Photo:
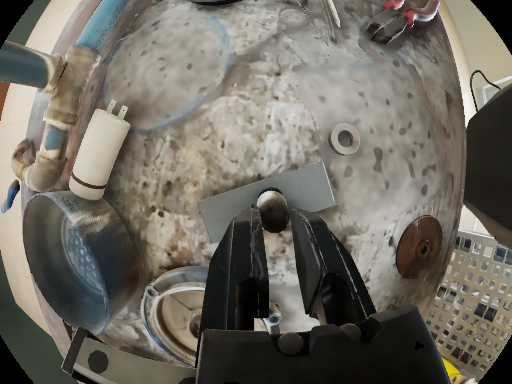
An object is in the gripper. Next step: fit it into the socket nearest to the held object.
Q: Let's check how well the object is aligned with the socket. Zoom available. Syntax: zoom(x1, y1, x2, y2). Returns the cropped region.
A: zoom(230, 150, 330, 250)
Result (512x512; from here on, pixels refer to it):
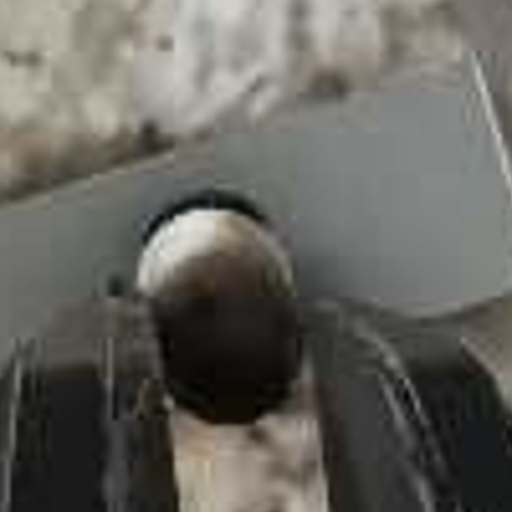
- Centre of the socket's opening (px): [213, 269]
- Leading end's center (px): [212, 281]
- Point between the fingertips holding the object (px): [221, 307]
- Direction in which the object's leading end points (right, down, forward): [-0.01, -0.39, 0.92]
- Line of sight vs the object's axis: 27°

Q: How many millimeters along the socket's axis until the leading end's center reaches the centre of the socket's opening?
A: Can't tell exactly from nearly end-on: probably 6 to 19 mm. A look from the side would help.

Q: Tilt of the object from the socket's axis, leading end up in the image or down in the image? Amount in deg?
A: 19° up

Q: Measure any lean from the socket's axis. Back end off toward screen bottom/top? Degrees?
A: Toward screen bottom, 19°

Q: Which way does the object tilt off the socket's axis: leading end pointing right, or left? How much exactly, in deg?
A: 3° left
